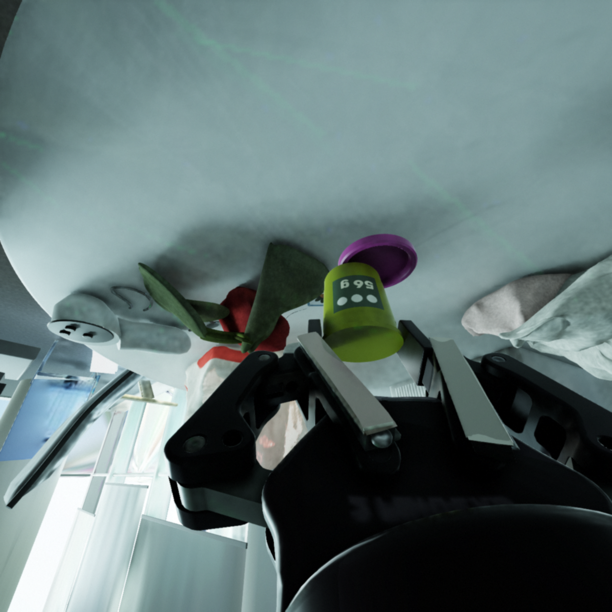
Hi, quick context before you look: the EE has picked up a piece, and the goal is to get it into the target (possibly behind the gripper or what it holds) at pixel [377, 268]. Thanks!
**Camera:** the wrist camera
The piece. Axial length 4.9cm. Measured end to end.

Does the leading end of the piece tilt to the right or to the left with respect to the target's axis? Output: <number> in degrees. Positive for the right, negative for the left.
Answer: 0

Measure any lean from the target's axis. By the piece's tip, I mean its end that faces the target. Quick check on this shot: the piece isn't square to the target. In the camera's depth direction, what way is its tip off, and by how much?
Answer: Away from the camera, 3°

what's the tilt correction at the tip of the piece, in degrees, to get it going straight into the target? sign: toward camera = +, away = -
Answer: +3°

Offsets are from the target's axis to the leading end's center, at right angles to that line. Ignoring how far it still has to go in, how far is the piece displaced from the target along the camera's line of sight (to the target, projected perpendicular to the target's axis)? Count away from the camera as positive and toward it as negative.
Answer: +5 mm

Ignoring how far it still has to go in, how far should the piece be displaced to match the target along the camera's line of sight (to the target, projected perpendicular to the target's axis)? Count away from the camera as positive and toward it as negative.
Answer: -5 mm
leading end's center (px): (351, 280)
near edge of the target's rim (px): (376, 246)
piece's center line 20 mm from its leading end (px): (354, 304)
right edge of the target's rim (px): (411, 263)
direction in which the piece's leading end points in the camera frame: [0.01, -0.82, 0.57]
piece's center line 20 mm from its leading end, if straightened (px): (354, 305)
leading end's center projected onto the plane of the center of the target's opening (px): (351, 277)
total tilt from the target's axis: 3°
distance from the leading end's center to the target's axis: 18 mm
